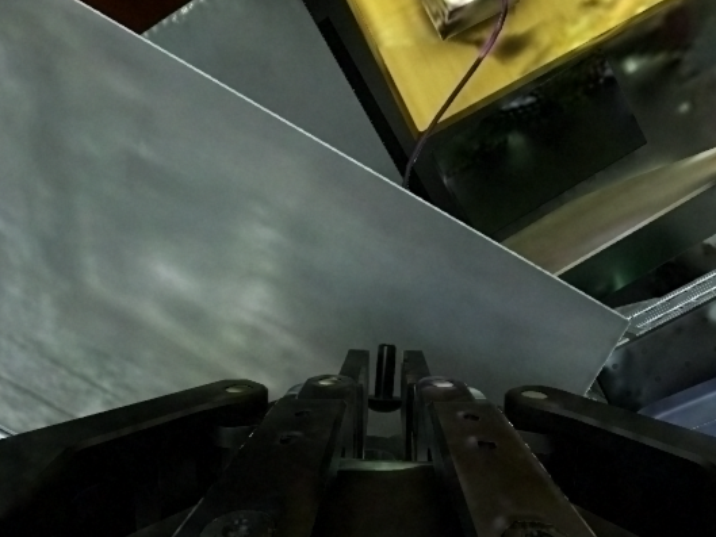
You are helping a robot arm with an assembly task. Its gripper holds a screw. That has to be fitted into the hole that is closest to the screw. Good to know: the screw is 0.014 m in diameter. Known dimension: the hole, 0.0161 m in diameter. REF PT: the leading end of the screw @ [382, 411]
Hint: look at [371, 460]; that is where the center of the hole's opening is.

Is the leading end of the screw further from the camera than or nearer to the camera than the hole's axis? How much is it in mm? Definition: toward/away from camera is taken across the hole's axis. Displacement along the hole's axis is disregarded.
Further, 0.2 mm
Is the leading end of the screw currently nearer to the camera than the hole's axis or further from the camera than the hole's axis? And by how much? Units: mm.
Further, 0.2 mm
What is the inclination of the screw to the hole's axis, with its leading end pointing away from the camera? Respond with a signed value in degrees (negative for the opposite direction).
-9.9
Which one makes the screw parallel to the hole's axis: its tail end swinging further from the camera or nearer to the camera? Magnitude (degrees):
Nearer, 9.9°
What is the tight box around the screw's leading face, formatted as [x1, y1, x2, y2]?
[364, 408, 400, 414]
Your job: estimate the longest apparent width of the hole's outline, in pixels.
50 px
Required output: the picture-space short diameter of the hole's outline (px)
23 px
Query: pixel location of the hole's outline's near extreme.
[370, 472]
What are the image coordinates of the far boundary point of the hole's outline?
[372, 450]
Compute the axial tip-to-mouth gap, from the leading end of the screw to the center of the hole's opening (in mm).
16.9 mm
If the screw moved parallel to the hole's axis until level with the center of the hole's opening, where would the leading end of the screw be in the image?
[378, 461]
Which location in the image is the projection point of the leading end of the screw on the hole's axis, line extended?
[375, 410]
